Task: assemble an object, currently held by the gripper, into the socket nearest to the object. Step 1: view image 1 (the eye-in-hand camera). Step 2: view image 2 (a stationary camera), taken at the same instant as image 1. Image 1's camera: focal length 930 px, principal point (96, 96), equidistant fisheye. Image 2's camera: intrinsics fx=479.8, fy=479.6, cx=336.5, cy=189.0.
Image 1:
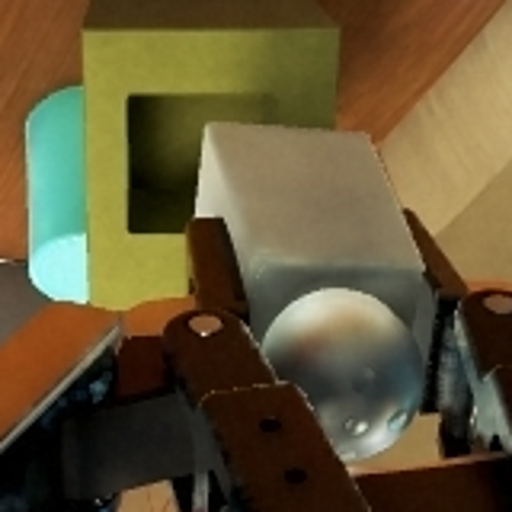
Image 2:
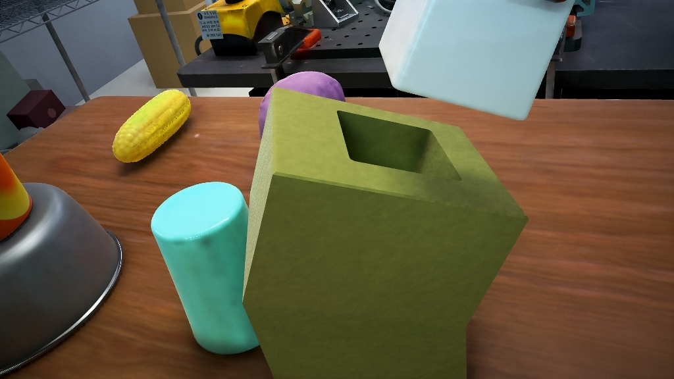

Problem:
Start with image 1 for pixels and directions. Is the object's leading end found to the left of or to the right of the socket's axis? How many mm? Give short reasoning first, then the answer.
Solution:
Leading end at (277, 203), socket at (201, 165)
Gap along the axis ≈ 27.2 mm
Pushed straight in, it lands at (262, 159)
Its miss has a component of 61.1 px to the right
Scale that way ≈ 4.14 px/mm
Offset = 61.1 / 4.14 = 14.8 mm
Answer: Right, 14.8 mm
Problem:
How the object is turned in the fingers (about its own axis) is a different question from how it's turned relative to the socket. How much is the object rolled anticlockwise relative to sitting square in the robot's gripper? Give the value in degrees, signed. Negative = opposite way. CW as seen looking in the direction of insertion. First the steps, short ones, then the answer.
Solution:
Across its leading end, its midline runs from (195, 198) to (356, 207)
Square in the fingers, that would run from (195, 206) to (357, 200)
So it's rolled about 6° clockwise
Answer: -6
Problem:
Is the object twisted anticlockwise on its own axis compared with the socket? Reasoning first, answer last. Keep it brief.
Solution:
Across its leading end, its midline runs from (195, 198) to (356, 207)
Matched to the socket, that would run from (195, 204) to (357, 201)
So it's rolled about 5° clockwise
Answer: No
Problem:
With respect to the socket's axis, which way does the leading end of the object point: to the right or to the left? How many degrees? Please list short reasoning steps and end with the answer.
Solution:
Leading end at (277, 203)
50 mm back along its center line: (320, 322)
If it were straight, that would be at (316, 320)
The difference has a component of 3.8 px to the right
At about 6.02 px/mm, that's 3.8 / 6.02 = 0.6 mm
Its back end leans asin(0.6 / 50) = 1° that way, so its leading end points to the left
Answer: Left, 1°
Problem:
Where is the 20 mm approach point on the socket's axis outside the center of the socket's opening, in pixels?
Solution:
(206, 197)
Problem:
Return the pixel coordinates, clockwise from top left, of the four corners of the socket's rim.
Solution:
(125, 94), (278, 93), (271, 233), (126, 234)
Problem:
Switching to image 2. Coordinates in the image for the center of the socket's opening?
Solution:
(395, 143)
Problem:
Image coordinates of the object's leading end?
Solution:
(444, 82)
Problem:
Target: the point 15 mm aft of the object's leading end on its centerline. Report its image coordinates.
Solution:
(466, 27)
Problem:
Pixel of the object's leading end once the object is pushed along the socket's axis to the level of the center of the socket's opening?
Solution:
(410, 166)
